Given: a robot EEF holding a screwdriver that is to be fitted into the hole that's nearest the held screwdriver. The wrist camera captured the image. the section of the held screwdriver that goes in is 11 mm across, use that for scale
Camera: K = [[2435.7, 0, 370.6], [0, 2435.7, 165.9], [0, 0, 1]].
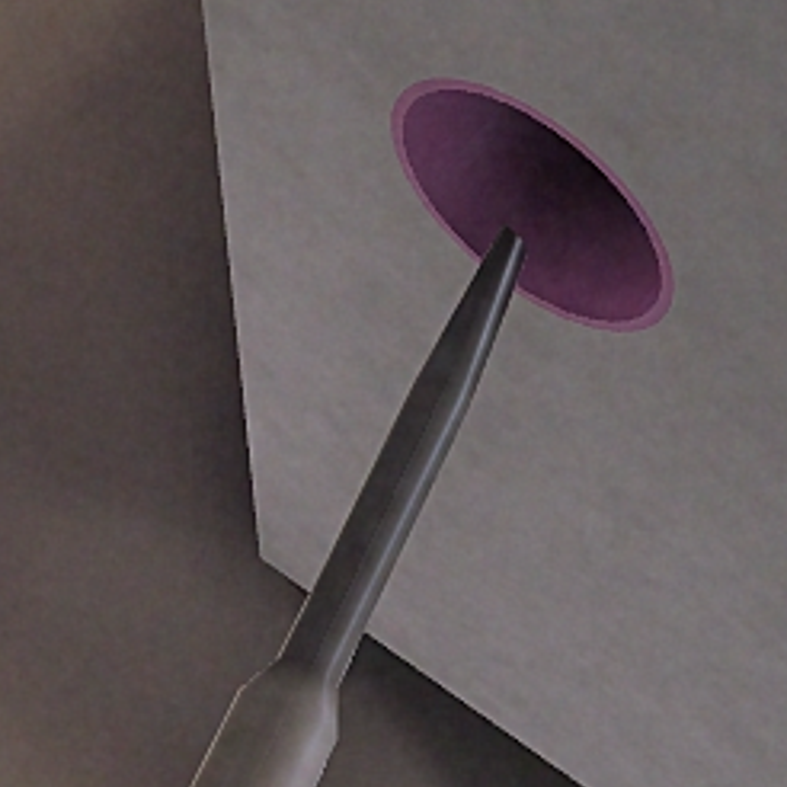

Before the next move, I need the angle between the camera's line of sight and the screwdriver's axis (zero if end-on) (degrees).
61.9

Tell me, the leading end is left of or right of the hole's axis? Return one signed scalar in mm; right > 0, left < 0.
0.4

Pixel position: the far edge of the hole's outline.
[484, 261]

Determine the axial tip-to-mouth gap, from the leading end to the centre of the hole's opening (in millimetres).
2.1

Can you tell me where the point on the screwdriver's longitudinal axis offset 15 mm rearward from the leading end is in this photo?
[345, 594]

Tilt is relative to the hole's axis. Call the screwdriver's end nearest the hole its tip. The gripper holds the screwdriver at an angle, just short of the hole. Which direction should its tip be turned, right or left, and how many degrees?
Right, 12.9 degrees

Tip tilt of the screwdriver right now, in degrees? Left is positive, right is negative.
+12.9°

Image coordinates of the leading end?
[515, 239]

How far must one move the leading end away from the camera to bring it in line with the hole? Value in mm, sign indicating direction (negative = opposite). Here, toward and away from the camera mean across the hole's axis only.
1.6

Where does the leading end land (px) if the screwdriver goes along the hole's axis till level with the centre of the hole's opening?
[549, 199]

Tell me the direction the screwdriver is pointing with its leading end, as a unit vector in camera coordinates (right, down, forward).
[0.41, -0.78, 0.47]
